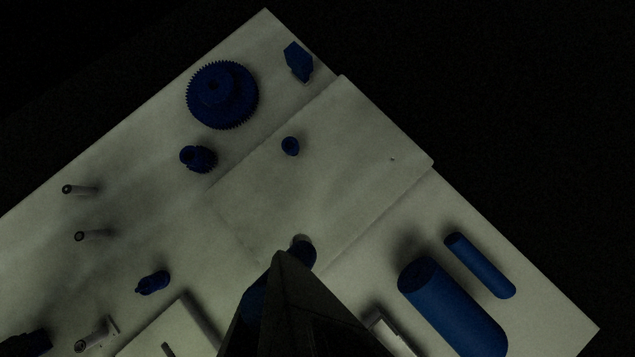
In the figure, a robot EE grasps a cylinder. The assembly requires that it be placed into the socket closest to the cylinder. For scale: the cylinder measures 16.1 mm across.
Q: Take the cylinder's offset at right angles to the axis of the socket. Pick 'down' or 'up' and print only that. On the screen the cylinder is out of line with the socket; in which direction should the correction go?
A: down
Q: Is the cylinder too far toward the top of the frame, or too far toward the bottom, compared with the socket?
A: Too far toward the top
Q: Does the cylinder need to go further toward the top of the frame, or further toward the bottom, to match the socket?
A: Further toward the bottom
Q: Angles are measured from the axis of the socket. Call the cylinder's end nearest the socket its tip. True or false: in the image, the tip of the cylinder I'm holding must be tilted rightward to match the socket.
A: False
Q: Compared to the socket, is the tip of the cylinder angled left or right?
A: Right.
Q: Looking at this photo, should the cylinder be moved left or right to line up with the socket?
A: It should be moved left.
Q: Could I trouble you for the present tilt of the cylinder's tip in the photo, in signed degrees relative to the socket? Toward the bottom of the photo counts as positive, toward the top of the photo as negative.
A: -8°
